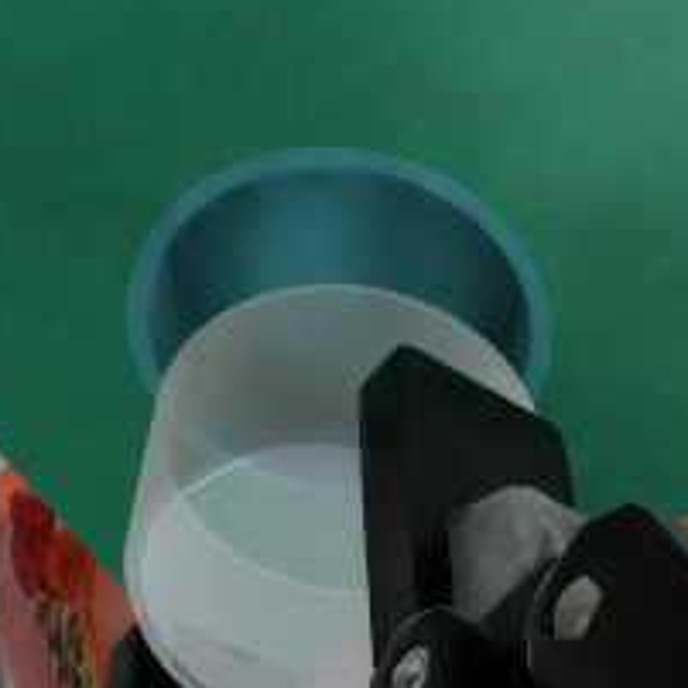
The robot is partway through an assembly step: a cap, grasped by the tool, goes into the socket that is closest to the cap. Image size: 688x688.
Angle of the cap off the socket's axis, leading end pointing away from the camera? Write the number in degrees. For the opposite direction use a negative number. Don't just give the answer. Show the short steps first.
If it were straight, the cap would be seen about 40° from end-on
It's seen about 38° from end-on
Its tail end leans 40 - 38 = 2° toward the camera, so its leading end points away from the camera
=> +2

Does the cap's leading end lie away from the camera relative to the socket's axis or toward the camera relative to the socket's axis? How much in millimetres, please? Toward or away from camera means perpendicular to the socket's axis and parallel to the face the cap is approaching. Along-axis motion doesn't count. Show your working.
Leading end at [347, 449], socket at [339, 337]
Gap along the axis ≈ 15.5 mm
Pushed straight in, it lands at [356, 370]
Its miss has a component of 30.4 px away from the camera
Scale that way ≈ 6.58 px/mm
Offset = 30.4 / 6.58 = 4.6 mm
=> Away, 4.6 mm

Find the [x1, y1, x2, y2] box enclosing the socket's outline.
[147, 166, 531, 485]

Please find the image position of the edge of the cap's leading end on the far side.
[331, 594]

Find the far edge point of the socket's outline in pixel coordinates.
[323, 485]

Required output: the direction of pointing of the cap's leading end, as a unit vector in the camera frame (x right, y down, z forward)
[0.06, -0.58, 0.81]

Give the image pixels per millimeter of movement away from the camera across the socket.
6.7
